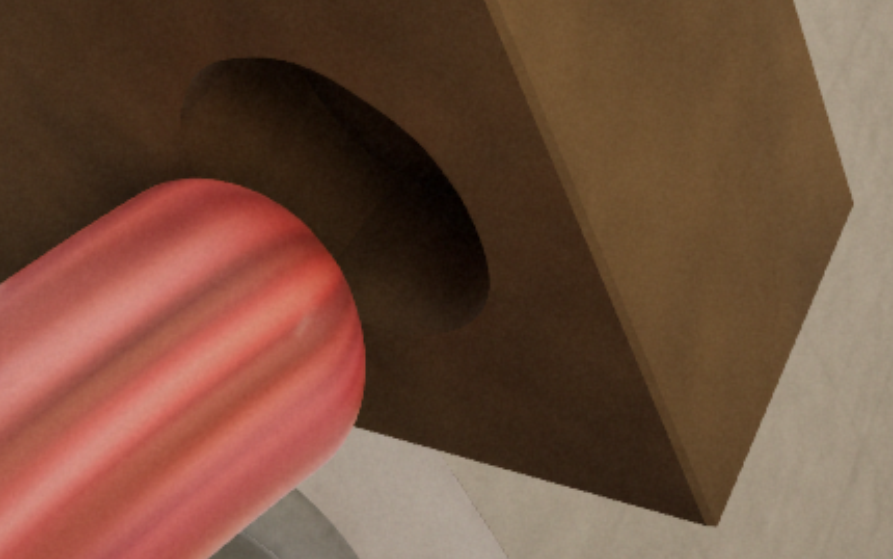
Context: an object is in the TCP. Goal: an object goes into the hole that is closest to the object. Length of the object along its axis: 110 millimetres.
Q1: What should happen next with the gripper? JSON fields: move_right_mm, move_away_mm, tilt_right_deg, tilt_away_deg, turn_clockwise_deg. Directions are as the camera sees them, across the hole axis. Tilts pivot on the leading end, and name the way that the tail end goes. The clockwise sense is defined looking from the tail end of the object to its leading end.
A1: {"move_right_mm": 0.2, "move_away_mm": -1.6, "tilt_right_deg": 4, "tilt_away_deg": -12, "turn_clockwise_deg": 0}
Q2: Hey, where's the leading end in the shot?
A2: (298, 231)
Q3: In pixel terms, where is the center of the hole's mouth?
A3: (325, 201)
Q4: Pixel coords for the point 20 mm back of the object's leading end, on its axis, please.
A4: (136, 405)
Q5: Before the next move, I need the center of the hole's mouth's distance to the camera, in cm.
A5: 10.2 cm
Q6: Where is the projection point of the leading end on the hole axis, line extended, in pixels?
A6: (306, 225)
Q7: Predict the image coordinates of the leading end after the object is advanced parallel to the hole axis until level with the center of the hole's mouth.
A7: (317, 208)
